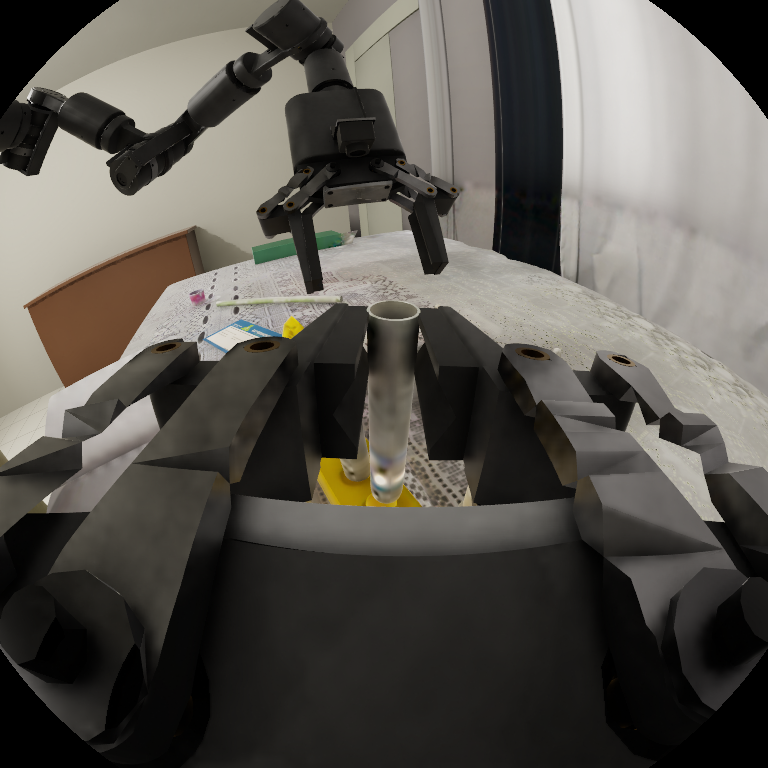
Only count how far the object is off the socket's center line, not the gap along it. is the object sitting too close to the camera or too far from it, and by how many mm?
too close to the camera, 3.0 mm
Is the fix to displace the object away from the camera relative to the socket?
Yes
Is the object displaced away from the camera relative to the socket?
No
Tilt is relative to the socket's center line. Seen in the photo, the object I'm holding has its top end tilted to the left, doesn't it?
No
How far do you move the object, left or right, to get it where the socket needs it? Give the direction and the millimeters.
3.1 mm left
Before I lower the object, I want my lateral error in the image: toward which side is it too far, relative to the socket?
The right.
